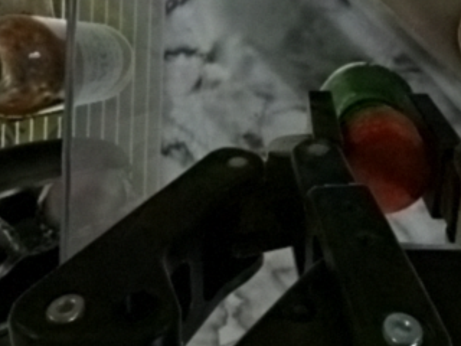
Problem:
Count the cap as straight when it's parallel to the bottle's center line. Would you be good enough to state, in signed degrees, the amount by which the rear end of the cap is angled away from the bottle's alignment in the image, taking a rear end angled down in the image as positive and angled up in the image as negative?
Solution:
+20°
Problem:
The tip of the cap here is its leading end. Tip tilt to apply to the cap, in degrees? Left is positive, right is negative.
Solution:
-8°
